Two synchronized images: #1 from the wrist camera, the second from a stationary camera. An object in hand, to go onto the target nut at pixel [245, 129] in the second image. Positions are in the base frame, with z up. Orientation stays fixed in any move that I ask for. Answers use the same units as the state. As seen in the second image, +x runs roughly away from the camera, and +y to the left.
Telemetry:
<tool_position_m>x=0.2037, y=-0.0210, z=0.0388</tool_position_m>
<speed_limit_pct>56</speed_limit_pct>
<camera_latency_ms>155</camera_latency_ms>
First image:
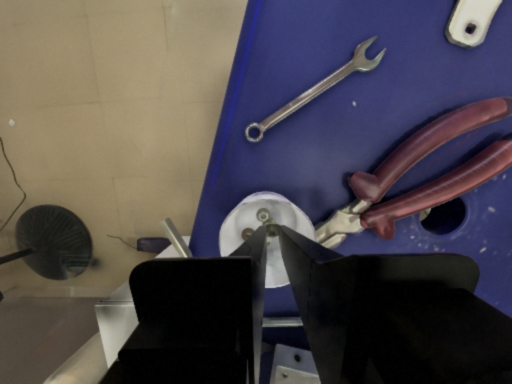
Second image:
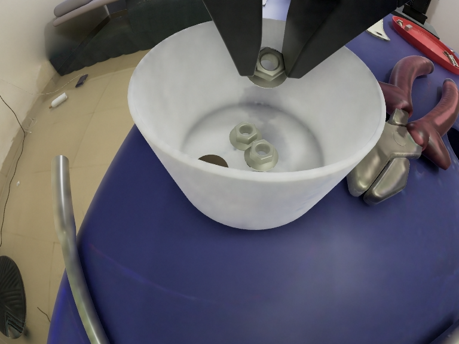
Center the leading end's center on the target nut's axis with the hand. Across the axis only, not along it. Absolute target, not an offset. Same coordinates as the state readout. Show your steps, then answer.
Now at x=0.2037, y=-0.0210, z=0.0388
Move by x=-0.0014, y=0.0057, z=0.0000
x: 0.2037 - 0.0014 = 0.2023
y: -0.0210 + 0.0057 = -0.0153
z: 0.0388 + 0.0000 = 0.0388
Final answer: x=0.2023, y=-0.0153, z=0.0388

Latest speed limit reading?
56%
